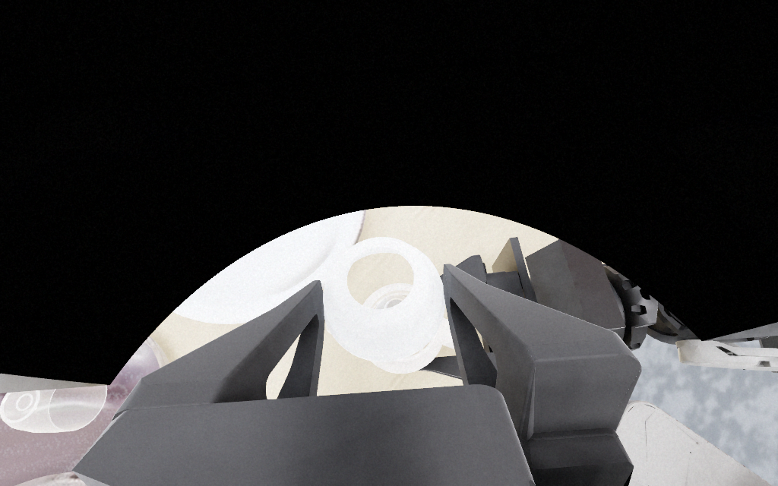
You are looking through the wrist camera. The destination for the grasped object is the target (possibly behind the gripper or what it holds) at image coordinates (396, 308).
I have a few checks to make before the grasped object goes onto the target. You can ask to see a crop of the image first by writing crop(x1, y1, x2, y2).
crop(290, 210, 460, 380)
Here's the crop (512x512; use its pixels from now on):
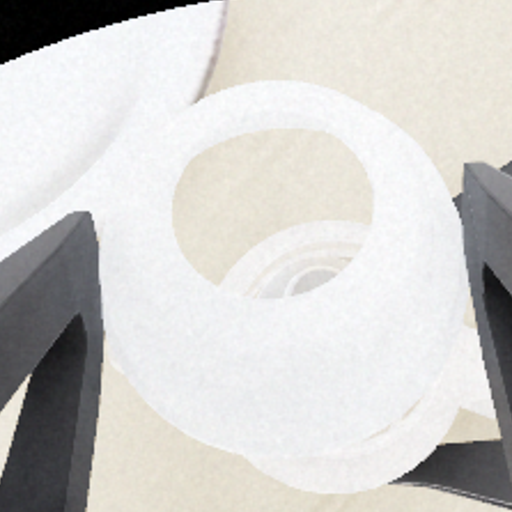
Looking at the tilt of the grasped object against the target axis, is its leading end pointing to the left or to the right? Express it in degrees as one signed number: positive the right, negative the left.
+2
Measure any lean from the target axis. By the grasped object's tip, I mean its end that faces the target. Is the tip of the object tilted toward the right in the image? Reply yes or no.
yes
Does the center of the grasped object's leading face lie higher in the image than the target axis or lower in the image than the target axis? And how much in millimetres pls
higher, 0.5 mm
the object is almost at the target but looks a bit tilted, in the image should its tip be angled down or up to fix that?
its tip should be angled up.
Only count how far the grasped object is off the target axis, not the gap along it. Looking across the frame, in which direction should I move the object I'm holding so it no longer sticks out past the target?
To the right.
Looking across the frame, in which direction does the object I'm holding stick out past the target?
To the left.
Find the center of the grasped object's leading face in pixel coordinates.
(283, 270)
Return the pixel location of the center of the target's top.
(321, 298)
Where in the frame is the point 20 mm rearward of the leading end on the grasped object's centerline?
(274, 212)
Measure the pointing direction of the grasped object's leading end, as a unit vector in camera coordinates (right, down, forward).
[0.05, 0.51, 0.86]
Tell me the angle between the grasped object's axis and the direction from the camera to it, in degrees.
21 degrees
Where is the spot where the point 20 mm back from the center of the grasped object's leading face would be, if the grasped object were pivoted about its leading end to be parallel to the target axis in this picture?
(278, 234)
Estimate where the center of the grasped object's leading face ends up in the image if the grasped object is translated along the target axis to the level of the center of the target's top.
(287, 295)
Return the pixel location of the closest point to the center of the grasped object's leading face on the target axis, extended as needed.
(322, 274)
